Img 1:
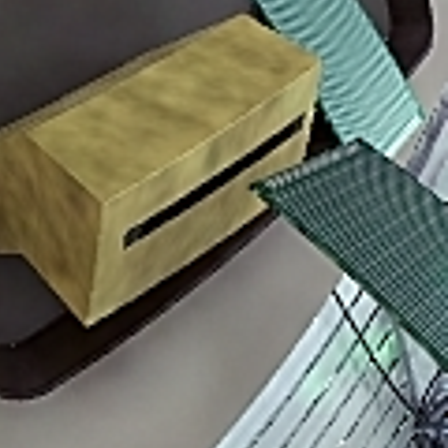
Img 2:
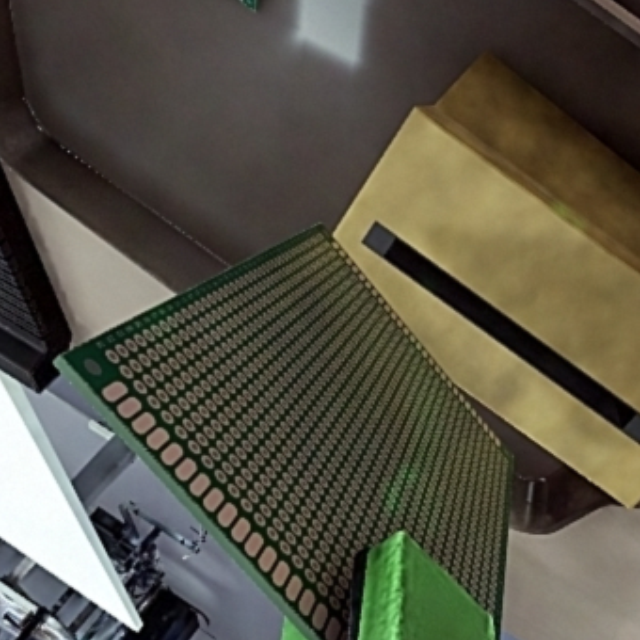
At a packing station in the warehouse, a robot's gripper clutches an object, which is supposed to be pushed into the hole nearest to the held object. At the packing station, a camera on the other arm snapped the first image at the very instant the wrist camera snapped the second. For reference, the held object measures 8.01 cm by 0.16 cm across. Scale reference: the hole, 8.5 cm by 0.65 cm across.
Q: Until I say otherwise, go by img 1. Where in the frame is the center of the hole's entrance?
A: (224, 177)
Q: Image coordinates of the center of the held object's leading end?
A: (310, 160)
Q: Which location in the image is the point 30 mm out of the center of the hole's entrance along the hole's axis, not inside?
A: (282, 226)
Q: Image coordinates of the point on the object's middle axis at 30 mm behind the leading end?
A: (373, 210)
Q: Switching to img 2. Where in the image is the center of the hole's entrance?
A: (511, 335)
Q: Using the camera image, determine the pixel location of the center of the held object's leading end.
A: (418, 344)
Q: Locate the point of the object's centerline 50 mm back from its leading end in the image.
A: (383, 410)
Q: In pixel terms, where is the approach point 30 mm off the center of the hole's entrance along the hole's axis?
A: (507, 367)
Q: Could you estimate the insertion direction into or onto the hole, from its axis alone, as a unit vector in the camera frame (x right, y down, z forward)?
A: [0.19, -0.36, 0.91]
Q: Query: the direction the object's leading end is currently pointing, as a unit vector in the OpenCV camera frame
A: [0.19, -0.35, 0.92]
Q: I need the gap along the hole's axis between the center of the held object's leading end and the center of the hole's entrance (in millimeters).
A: 23 mm
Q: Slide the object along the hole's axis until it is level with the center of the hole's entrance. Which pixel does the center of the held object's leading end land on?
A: (429, 322)
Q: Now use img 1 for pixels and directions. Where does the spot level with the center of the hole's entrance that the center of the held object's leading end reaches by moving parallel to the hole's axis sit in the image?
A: (264, 126)
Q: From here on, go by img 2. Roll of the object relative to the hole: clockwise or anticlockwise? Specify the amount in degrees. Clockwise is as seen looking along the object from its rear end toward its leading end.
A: Clockwise, 15°
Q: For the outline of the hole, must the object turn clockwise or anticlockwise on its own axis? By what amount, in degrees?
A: Anticlockwise, 15°
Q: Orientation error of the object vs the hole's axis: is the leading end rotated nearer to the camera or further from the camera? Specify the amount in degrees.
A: Further, 1°
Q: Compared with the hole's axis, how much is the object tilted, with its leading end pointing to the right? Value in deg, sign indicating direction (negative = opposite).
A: 0
